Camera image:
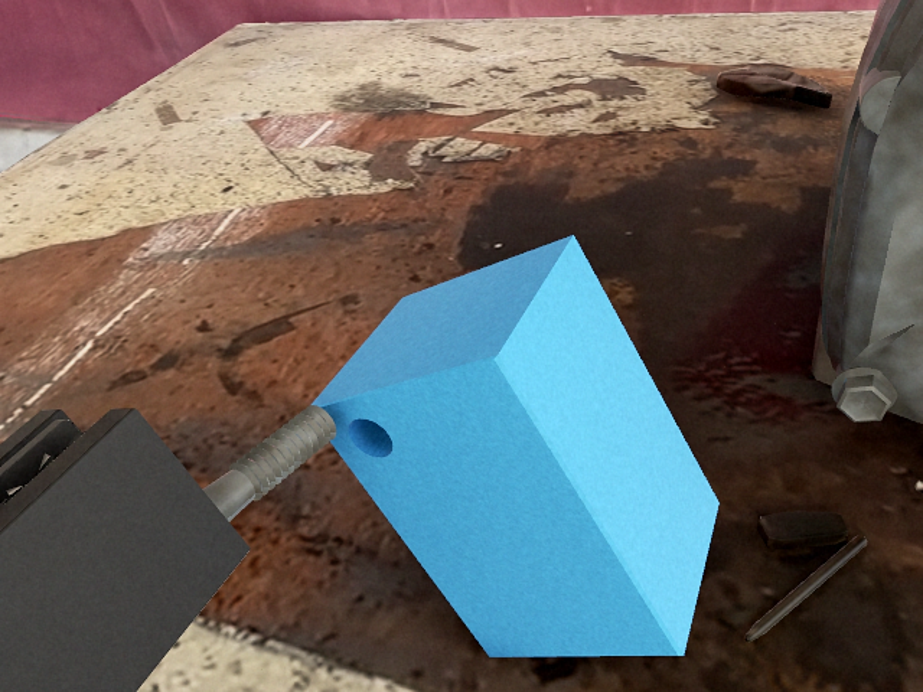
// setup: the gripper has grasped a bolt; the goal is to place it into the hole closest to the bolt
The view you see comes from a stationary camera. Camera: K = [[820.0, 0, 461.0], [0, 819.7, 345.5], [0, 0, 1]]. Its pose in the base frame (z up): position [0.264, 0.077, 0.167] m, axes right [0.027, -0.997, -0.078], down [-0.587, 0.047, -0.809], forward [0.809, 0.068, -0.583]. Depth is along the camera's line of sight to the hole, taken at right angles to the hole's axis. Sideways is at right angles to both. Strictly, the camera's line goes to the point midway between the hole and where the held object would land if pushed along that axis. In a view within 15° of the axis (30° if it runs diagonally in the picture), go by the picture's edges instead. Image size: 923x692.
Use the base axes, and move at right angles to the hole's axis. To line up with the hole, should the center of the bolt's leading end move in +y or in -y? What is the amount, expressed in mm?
-y, 6.5 mm
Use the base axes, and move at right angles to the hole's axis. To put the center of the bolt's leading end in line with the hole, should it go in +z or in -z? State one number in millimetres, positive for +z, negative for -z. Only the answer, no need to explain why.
-6.2
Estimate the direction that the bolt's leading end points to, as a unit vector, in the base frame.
[0.85, -0.52, -0.07]
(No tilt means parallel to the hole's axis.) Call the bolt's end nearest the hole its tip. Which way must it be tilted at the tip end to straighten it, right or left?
left
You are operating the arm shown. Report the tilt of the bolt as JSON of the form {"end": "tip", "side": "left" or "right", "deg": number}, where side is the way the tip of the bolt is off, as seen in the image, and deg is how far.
{"end": "tip", "side": "right", "deg": 10.6}
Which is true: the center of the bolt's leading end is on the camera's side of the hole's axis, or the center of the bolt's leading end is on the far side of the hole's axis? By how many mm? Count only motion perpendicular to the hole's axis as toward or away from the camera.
camera's side, 1.0 mm
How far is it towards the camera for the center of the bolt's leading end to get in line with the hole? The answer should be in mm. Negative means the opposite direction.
-1.0
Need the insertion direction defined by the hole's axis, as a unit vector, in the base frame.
[0.93, -0.37, 0.00]
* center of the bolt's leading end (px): (320, 422)
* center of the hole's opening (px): (370, 438)
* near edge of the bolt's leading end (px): (327, 412)
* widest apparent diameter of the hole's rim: 50 px
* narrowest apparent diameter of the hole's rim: 31 px
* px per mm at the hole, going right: 5.2
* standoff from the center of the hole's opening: 4.9 mm
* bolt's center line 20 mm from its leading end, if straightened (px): (259, 497)
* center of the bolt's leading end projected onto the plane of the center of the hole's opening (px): (333, 406)
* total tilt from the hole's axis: 10.8 deg
